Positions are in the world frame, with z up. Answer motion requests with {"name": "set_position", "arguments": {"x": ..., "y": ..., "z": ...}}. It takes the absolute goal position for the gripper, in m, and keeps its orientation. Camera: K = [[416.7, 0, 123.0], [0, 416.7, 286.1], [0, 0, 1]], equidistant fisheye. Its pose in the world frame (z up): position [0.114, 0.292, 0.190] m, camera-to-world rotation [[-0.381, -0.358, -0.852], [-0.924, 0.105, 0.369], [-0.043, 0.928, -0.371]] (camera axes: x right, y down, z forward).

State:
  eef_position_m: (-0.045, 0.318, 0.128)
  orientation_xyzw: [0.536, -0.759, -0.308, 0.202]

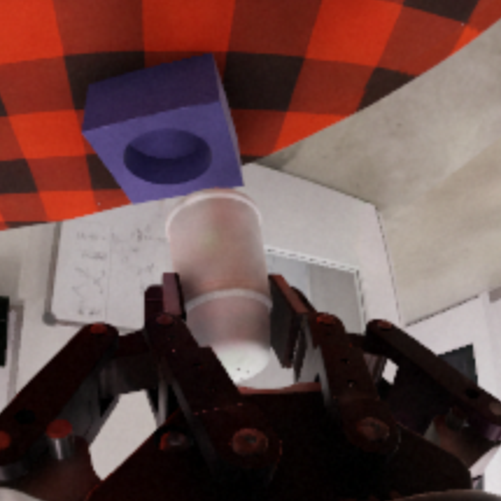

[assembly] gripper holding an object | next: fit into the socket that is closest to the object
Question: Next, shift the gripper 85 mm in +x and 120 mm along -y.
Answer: {"name": "set_position", "arguments": {"x": 0.040, "y": 0.198, "z": 0.128}}
